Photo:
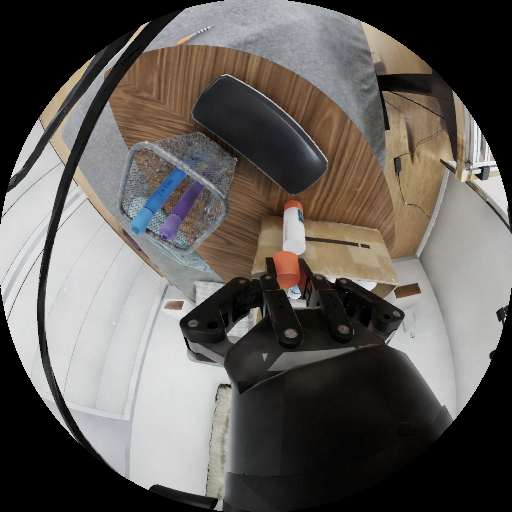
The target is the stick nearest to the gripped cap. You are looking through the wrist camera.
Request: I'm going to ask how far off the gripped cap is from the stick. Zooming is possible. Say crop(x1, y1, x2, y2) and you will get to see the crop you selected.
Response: crop(230, 200, 330, 300)
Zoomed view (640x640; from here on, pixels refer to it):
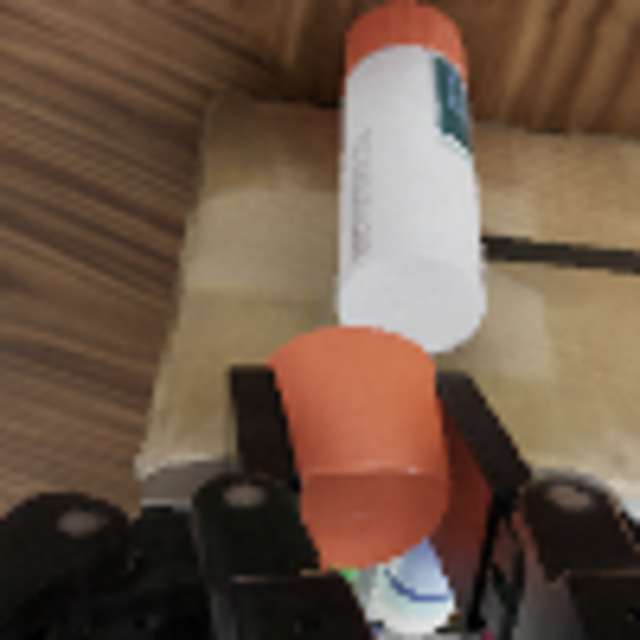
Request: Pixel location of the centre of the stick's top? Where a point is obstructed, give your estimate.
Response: [411, 308]
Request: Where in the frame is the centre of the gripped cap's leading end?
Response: [346, 385]
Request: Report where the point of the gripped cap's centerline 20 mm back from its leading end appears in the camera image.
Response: [355, 495]
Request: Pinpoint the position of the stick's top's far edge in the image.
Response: [409, 356]
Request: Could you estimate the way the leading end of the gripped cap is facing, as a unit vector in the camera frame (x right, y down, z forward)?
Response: [0.03, -0.76, 0.65]
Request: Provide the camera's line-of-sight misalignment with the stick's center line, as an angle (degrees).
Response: 48°
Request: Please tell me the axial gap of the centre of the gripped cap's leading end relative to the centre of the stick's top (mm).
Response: 27.6 mm
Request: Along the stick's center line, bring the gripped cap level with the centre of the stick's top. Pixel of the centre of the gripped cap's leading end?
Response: [351, 257]
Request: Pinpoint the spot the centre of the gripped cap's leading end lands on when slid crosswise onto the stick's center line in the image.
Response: [411, 435]
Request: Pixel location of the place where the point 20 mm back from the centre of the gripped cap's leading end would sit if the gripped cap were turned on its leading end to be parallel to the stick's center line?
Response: [341, 496]
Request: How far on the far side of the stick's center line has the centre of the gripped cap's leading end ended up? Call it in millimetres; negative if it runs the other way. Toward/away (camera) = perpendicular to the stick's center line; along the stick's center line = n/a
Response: -12.4
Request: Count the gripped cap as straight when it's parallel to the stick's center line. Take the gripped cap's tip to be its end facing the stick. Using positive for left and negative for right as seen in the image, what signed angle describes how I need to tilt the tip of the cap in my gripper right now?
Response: -6°
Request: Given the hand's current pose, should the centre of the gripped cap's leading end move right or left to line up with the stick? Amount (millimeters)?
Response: Right, 10.4 mm
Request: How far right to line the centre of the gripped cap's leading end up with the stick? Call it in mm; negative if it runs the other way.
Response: 10.4
